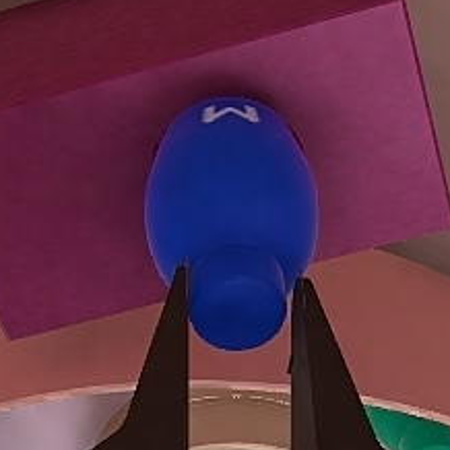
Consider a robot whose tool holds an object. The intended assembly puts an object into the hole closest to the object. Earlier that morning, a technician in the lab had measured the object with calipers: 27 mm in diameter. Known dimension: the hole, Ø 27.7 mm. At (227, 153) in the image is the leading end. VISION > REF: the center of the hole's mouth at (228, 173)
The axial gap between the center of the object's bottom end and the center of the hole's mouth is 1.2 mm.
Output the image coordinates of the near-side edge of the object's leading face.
(224, 93)
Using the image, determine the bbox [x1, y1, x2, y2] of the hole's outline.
[149, 103, 307, 238]
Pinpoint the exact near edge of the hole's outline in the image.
(224, 103)
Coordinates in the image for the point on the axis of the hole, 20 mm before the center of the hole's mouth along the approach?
(232, 242)
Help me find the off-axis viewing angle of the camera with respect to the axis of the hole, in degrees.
32.5 degrees
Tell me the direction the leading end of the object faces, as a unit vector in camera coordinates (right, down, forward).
[-0.05, -0.42, 0.90]
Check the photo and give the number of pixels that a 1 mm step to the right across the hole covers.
5.7
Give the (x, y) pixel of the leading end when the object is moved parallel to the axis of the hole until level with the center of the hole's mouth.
(227, 149)
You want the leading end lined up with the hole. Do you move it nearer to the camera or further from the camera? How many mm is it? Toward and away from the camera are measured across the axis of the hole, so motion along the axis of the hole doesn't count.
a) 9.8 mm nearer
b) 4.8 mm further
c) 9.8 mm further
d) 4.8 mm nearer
b
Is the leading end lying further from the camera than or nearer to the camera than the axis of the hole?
nearer
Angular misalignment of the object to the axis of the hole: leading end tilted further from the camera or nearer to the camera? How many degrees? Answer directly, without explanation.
nearer, 0.5 degrees
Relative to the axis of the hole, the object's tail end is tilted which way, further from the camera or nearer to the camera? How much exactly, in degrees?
further, 0.5 degrees
